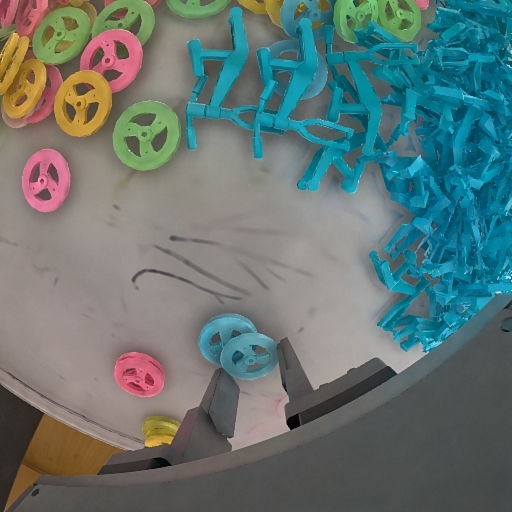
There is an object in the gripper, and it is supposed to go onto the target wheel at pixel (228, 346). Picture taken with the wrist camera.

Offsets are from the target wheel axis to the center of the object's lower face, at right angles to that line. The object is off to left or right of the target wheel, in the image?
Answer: Right
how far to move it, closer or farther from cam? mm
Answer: closer, 7.1 mm
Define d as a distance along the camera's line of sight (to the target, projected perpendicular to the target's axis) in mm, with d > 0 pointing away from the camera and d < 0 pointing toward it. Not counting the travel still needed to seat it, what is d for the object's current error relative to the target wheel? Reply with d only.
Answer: 7.1
